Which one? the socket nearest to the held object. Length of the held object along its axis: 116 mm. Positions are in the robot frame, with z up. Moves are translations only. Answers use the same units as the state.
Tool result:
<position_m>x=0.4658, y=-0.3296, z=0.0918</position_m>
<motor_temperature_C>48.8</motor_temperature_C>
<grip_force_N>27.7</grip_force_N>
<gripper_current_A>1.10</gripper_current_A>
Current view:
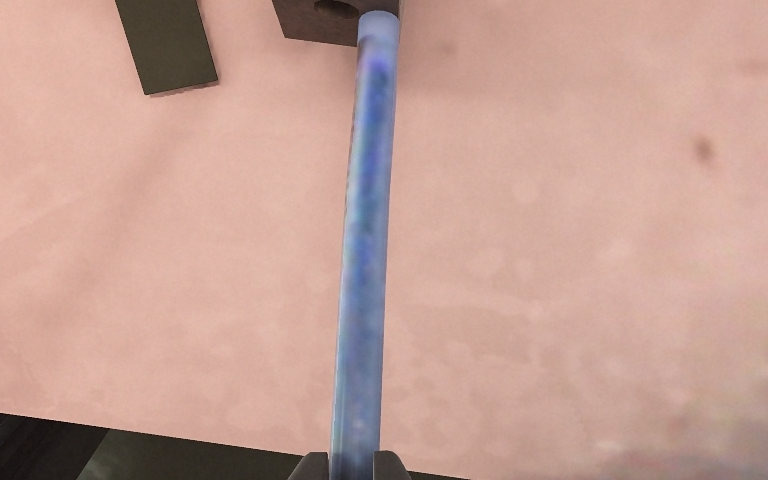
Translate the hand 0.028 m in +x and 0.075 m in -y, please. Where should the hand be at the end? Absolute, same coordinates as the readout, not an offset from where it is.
x=0.4938, y=-0.4046, z=0.0918
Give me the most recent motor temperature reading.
48.8 C
